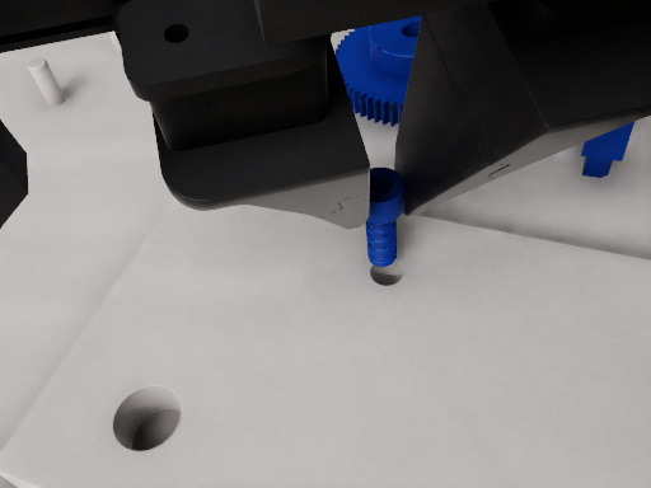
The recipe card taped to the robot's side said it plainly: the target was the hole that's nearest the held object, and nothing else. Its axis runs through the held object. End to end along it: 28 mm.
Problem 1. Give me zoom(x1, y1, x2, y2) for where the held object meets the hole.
zoom(330, 170, 460, 300)
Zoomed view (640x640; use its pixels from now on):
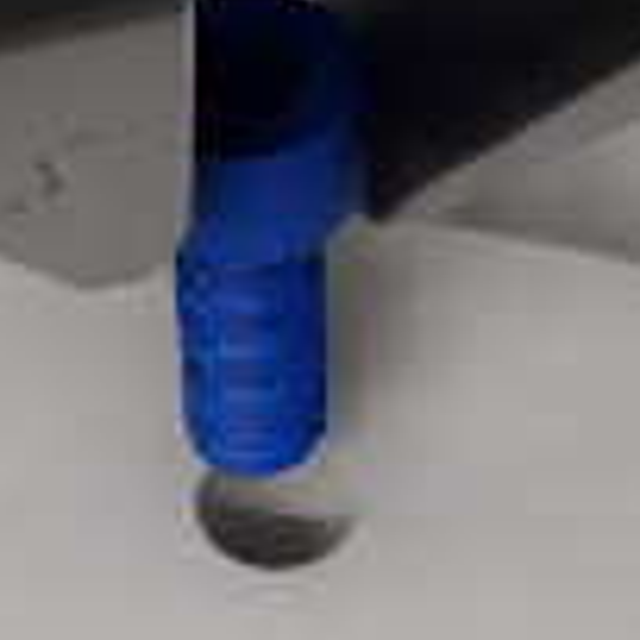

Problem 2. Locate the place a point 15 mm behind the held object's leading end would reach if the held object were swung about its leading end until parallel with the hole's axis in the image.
(242, 246)

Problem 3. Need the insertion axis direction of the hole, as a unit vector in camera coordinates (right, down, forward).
[0.11, 0.63, 0.77]

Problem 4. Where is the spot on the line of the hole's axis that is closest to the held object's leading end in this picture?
(276, 480)

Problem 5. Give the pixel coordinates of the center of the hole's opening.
(278, 501)

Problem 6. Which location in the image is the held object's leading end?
(255, 421)

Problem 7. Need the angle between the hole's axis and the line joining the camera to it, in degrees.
37

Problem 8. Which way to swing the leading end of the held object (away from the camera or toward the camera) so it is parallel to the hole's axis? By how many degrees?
0°

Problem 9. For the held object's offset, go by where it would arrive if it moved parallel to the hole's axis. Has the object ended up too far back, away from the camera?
Yes

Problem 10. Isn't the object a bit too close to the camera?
No

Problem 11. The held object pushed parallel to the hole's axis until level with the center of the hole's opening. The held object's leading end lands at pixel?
(256, 442)

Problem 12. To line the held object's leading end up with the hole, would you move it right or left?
right

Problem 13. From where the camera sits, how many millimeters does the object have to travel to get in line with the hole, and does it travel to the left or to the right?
1 mm, to the right

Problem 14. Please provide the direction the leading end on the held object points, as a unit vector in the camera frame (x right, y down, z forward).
[0.09, 0.64, 0.77]

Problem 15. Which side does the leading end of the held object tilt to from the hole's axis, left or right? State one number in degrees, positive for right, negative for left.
-1

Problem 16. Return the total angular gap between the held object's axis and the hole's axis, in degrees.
1
